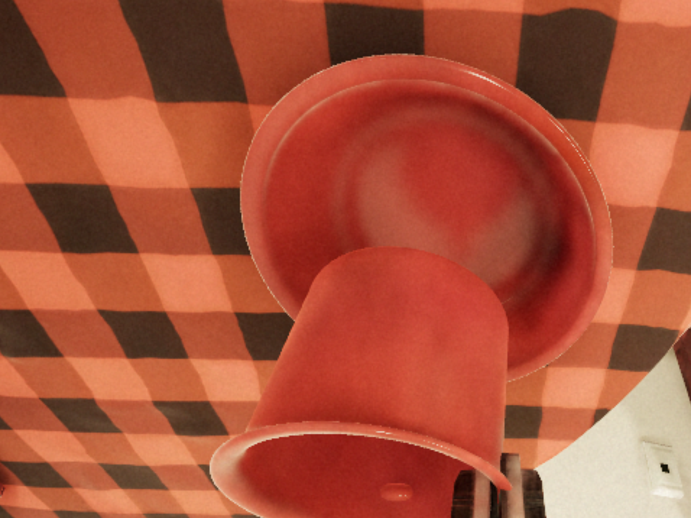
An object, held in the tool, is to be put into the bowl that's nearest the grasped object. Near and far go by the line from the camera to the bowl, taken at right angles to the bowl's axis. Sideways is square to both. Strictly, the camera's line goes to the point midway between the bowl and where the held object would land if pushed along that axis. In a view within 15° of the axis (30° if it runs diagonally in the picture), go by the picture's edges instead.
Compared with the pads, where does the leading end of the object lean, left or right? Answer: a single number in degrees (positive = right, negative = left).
3

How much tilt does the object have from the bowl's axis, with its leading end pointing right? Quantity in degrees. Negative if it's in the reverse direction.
-2

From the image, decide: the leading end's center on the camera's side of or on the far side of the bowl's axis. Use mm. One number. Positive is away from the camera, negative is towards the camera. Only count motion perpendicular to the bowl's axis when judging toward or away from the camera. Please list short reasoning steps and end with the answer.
Leading end at (413, 319), bowl at (435, 265)
Gap along the axis ≈ 30.6 mm
Pushed straight in, it lands at (425, 279)
Its miss has a component of 15.8 px away from the camera
Scale that way ≈ 1.82 px/mm
Offset = 15.8 / 1.82 = 8.7 mm
Answer: 8.7

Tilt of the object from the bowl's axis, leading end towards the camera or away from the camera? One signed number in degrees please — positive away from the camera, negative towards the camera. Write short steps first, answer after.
Leading end at (413, 319)
50 mm back along its center line: (390, 420)
If it were straight, that would be at (387, 406)
The difference has a component of 15.0 px away from the camera
At about 1.84 px/mm, that's 15.0 / 1.84 = 8.2 mm
Its back end leans asin(8.2 / 50) = 9° that way, so its leading end points towards the camera
Answer: -9
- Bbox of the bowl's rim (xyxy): [254, 73, 601, 384]
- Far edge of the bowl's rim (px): (402, 378)
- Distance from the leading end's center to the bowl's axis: 9.1 mm
